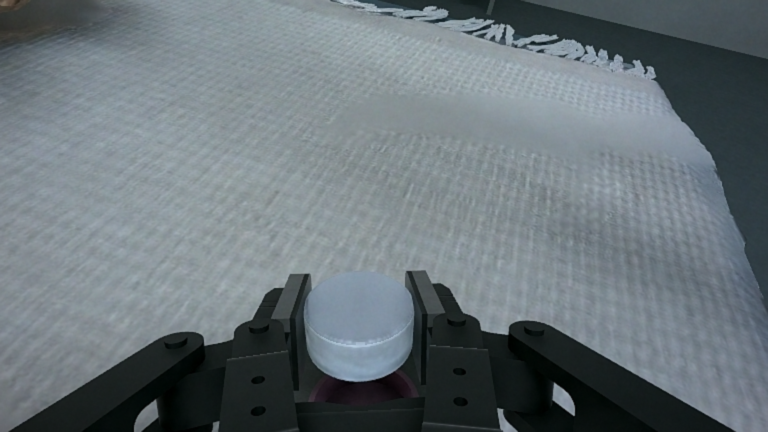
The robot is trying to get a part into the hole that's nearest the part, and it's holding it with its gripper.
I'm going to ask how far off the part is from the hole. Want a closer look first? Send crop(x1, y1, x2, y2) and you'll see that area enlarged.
crop(260, 242, 450, 432)
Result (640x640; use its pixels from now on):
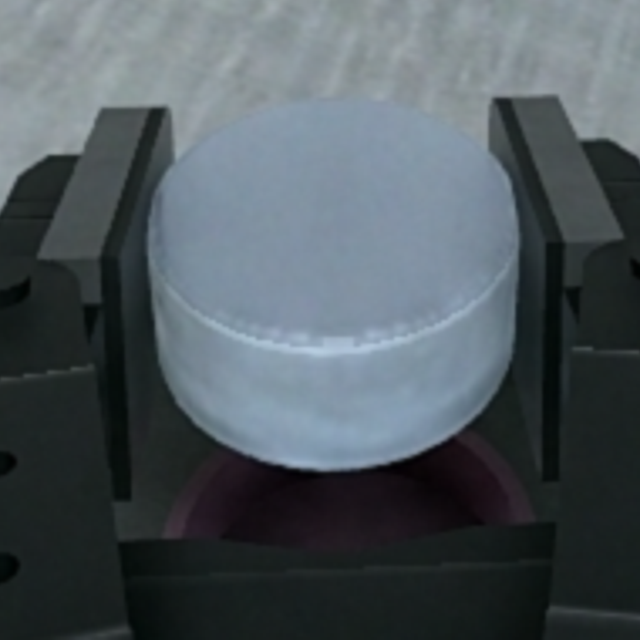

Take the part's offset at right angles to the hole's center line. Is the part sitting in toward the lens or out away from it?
out

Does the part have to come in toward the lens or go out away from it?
in

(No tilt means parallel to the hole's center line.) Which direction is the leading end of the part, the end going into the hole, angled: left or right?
left
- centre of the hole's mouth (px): (349, 543)
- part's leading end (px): (337, 333)
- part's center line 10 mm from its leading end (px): (335, 256)
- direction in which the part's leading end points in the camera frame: [-0.01, 0.87, 0.50]
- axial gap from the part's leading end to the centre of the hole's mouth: 27.3 mm
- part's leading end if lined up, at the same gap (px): (338, 352)
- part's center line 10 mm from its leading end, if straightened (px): (332, 255)
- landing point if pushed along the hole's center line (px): (348, 522)
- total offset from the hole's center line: 2.6 mm
